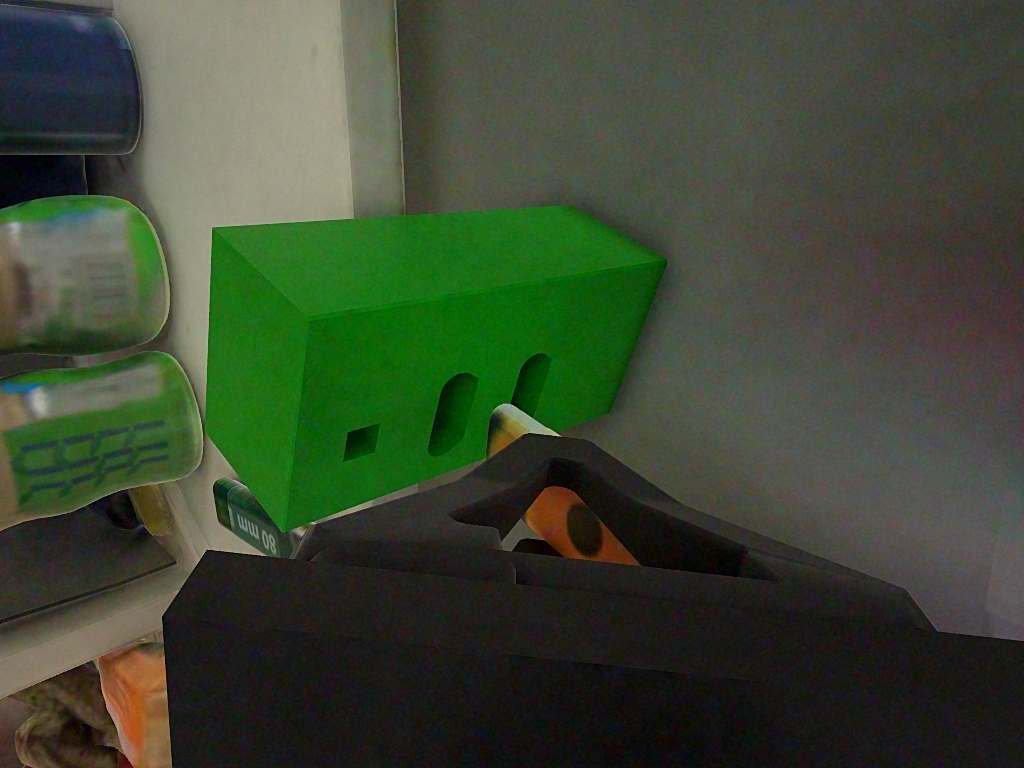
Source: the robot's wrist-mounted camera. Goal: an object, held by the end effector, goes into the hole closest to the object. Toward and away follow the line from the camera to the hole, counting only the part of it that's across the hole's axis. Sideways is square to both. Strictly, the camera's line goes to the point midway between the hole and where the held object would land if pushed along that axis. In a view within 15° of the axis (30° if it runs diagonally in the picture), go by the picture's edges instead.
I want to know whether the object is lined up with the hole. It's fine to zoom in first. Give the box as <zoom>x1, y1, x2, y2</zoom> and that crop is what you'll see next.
<zoom>420, 270, 710, 560</zoom>
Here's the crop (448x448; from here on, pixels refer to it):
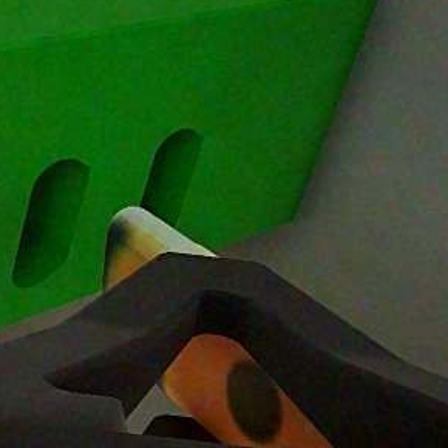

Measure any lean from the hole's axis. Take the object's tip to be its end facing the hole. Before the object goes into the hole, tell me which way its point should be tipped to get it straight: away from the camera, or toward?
Toward

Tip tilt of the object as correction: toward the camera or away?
As correction, the tip should be tilted 16° toward the camera.

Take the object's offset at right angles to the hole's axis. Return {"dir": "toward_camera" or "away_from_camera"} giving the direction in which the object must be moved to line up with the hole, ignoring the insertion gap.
{"dir": "toward_camera"}

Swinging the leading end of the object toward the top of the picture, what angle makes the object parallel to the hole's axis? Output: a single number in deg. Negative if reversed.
3

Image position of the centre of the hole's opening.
(50, 223)

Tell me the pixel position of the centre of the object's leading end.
(124, 271)

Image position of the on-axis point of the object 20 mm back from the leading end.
(204, 332)

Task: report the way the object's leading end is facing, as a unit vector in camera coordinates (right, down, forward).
[-0.56, -0.36, 0.75]

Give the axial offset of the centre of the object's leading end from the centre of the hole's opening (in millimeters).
15.2

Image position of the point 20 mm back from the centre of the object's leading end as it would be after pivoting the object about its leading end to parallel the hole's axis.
(216, 351)

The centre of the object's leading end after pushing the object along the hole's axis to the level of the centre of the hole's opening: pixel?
(62, 216)
